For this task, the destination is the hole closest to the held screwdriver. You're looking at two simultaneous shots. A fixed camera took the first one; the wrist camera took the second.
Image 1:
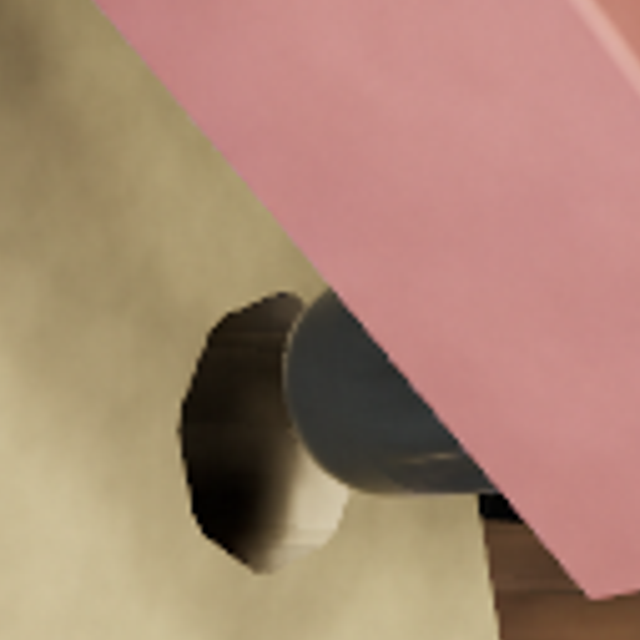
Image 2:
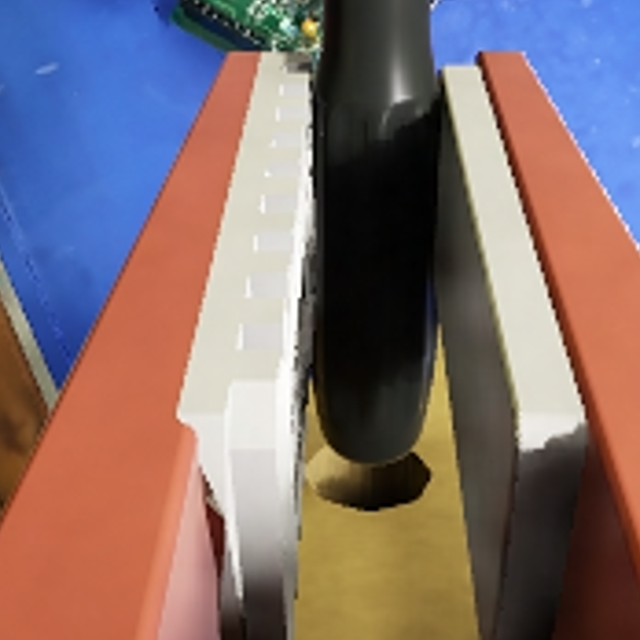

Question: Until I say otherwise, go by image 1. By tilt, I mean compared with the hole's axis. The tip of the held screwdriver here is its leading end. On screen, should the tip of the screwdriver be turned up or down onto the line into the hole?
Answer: up
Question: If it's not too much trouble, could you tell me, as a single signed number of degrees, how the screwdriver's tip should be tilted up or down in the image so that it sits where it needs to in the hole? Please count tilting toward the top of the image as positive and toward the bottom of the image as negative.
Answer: +11°
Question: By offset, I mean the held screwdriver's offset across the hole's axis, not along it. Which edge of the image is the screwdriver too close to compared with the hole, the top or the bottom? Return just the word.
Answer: top
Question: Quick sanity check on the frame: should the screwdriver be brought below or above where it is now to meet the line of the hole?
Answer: Below
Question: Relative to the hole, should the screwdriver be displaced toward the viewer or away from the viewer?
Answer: Away from the viewer
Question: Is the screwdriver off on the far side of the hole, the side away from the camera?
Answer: No
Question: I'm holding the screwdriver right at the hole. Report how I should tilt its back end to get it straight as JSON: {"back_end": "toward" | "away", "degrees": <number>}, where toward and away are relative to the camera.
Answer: {"back_end": "away", "degrees": 8}
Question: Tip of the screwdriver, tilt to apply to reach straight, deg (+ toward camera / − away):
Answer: 8°
